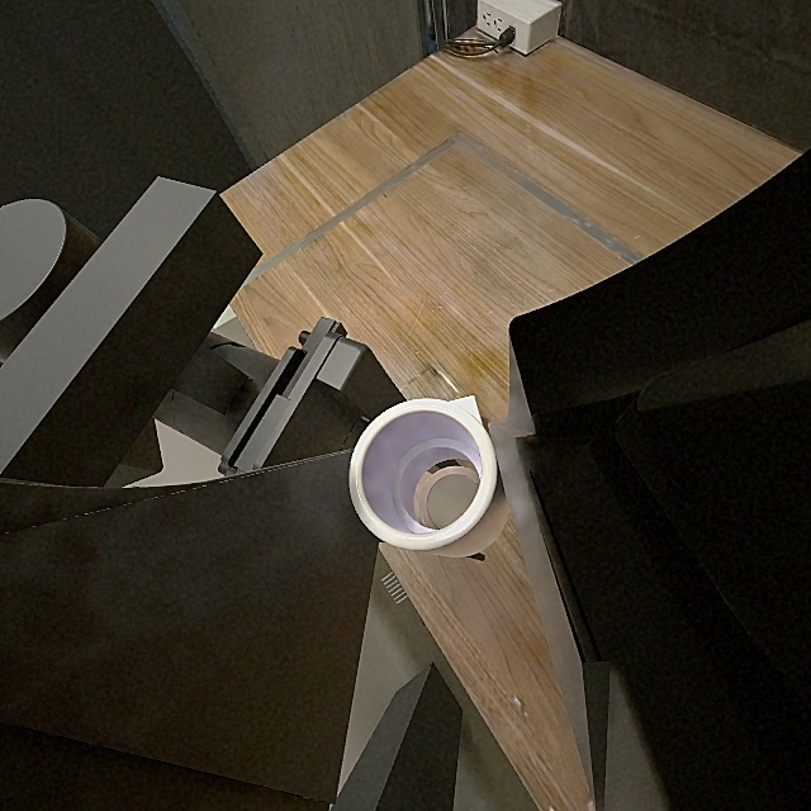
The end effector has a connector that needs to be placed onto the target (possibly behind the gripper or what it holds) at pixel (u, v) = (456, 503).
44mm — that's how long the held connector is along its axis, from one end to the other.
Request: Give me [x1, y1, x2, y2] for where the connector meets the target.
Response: [390, 400, 540, 550]
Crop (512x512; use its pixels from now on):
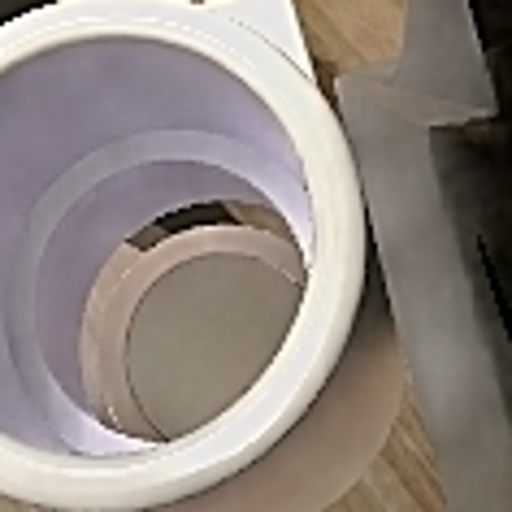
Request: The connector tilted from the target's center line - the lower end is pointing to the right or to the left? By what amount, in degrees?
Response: 7 degrees right
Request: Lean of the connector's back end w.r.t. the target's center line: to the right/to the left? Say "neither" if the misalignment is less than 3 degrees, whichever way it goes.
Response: left
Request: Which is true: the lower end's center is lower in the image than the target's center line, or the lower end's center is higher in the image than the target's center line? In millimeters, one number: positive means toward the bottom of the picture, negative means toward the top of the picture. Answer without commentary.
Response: 0
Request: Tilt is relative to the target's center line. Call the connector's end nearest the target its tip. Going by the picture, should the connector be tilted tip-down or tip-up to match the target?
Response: tip-up
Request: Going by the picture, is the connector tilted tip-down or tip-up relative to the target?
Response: tip-down
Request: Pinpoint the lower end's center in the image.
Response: (221, 344)
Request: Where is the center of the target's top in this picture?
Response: (225, 354)
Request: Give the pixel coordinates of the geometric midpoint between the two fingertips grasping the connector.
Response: (139, 160)
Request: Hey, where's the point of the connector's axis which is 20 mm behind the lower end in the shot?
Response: (175, 302)
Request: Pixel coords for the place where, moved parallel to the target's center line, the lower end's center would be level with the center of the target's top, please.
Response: (228, 355)
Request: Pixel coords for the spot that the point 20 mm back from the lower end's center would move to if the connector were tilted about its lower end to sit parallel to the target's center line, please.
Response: (206, 317)
